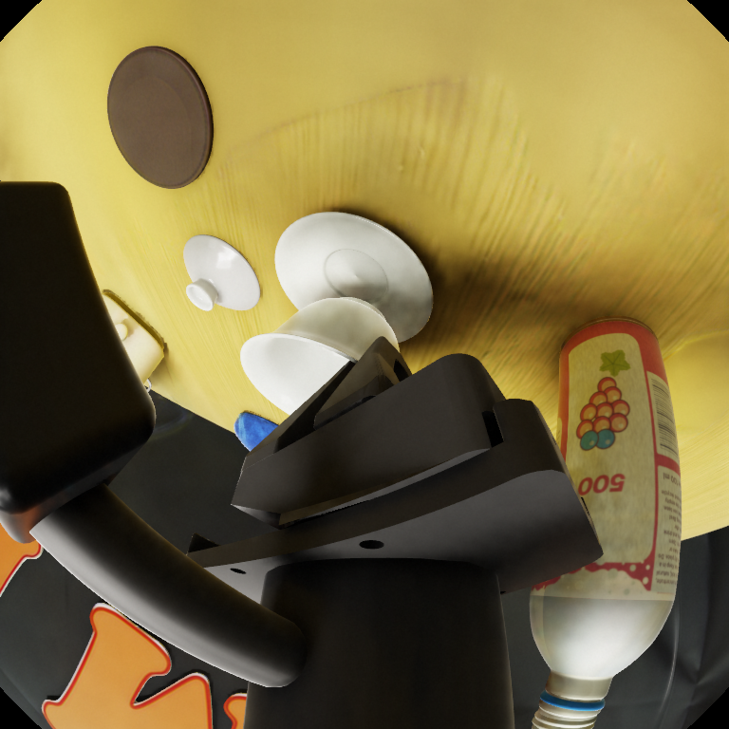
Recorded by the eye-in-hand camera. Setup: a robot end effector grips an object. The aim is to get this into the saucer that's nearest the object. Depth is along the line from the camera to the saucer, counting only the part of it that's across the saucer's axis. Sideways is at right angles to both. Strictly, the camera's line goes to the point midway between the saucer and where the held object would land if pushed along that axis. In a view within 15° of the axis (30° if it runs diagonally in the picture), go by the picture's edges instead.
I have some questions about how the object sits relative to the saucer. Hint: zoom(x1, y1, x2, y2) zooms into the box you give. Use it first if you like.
zoom(230, 140, 510, 420)
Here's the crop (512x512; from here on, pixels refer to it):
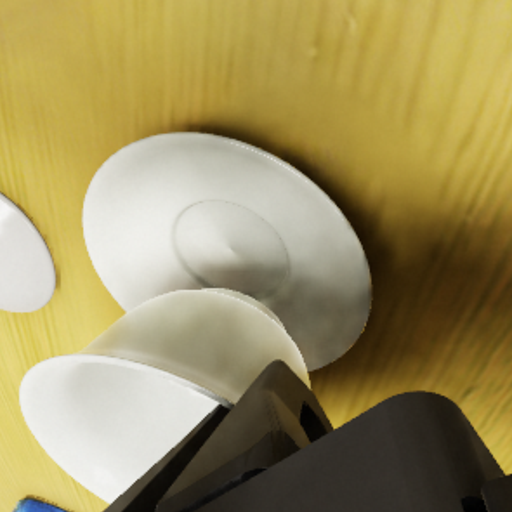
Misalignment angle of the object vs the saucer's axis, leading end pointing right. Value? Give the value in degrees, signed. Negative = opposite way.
-1
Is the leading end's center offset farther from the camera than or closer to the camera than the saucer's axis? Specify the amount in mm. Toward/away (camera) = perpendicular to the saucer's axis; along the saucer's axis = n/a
farther, 14 mm
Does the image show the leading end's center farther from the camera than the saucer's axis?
yes
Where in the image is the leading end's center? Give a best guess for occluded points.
x=233, y=332
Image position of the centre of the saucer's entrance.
x=216, y=272
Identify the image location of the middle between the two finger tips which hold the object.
x=276, y=388
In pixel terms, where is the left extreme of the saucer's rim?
x=92, y=206
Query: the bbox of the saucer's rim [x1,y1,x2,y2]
[90, 146, 358, 370]
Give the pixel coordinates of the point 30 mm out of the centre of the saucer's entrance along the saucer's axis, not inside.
x=173, y=344
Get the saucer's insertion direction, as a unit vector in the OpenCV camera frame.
[0.35, -0.77, 0.54]
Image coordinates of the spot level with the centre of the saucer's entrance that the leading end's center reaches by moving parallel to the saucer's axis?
x=239, y=319
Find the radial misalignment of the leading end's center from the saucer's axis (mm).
19 mm
